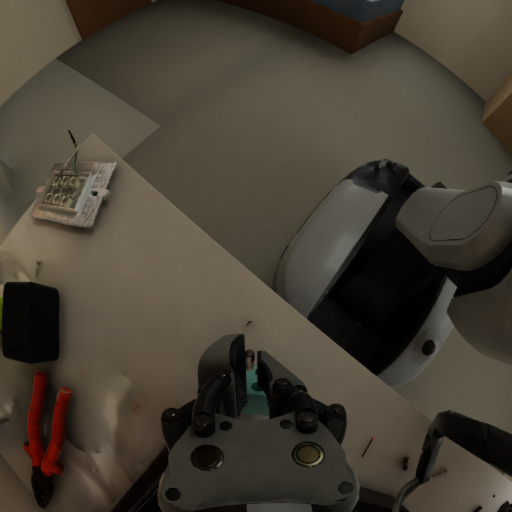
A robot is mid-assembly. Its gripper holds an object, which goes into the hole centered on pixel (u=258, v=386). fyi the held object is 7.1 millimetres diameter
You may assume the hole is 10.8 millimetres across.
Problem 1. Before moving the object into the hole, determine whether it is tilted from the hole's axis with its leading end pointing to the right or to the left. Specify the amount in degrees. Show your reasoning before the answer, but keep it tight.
Leading end at (249, 369)
10 mm back along its center line: (249, 358)
If it were straight, that would be at (250, 358)
The difference has a component of 0.8 px to the left
At about 1.42 px/mm, that's 0.8 / 1.42 = 0.6 mm
Its rear end leans asin(0.6 / 10) = 3° that way, so its leading end points to the right
=> Right, 3°

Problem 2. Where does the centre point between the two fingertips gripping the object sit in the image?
(251, 355)

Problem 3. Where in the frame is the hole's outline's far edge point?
(258, 382)

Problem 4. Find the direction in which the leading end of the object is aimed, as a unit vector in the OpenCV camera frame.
[0.01, 0.97, 0.25]

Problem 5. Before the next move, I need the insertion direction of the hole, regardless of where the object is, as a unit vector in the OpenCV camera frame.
[-0.05, 0.97, 0.25]

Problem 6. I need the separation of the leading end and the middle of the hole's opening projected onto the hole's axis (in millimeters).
17.6 mm

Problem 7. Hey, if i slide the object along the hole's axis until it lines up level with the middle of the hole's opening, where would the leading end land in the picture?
(248, 386)
